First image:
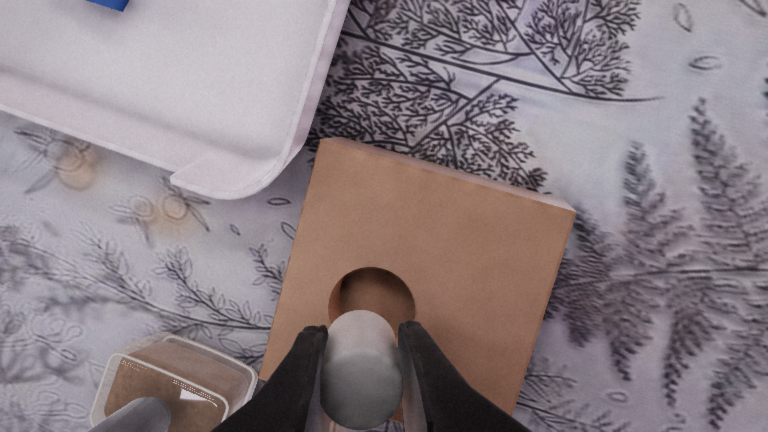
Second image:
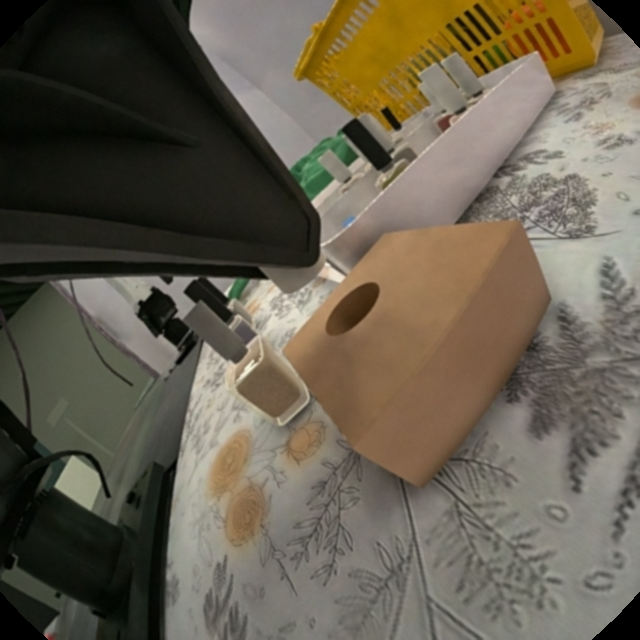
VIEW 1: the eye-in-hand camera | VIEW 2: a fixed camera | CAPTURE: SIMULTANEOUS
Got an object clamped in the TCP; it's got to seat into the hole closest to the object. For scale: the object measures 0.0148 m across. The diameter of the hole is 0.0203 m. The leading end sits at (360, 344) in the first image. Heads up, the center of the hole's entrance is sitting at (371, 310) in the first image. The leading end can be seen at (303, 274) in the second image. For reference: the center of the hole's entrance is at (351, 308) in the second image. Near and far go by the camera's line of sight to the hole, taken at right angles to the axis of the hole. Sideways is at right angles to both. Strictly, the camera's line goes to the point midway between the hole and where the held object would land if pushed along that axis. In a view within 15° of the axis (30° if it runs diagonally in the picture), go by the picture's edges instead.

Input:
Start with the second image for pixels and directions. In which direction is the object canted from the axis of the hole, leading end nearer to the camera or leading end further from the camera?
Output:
Further
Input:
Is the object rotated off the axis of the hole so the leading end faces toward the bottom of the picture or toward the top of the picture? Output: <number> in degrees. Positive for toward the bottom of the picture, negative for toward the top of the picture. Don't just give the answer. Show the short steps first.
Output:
Leading end at (303, 274)
10 mm back along its center line: (279, 246)
If it were straight, that would be at (276, 248)
The difference has a component of 3.5 px toward the top of the picture
At about 3.94 px/mm, that's 3.5 / 3.94 = 0.9 mm
Its back end leans asin(0.9 / 10) = 5° that way, so its leading end points toward the bottom of the picture
Answer: 5
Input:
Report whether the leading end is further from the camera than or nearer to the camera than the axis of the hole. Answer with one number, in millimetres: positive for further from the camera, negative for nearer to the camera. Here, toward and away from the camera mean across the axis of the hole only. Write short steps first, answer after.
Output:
The second image: leading end at (303, 274), hole at (351, 308)
The first image: leading end at (360, 344), hole at (371, 310)
Let g be the gap along the axis, d the offset away from the second image's camera, and s the offset downward in the second image
s ≈ 2.6 mm
In the second image it looks 15.1 mm out along the axis: 0.91 g + 0.41 d - 0.01 s = 15.1
In the first image it looks 1.5 mm across the axis (right is positive): -1.0 d + 0.07 s = 1.5
Solving: g = 17.2 mm, d = -1.3 mm
Answer: -1.3
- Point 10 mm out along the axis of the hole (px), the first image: (364, 321)
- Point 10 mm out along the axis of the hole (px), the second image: (327, 284)
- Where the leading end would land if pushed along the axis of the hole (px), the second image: (346, 315)
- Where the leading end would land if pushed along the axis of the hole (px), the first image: (372, 322)
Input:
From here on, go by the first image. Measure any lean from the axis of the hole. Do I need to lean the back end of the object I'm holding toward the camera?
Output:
No.
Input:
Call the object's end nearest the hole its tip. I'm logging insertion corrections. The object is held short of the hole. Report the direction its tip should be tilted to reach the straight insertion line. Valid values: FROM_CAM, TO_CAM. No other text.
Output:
TO_CAM
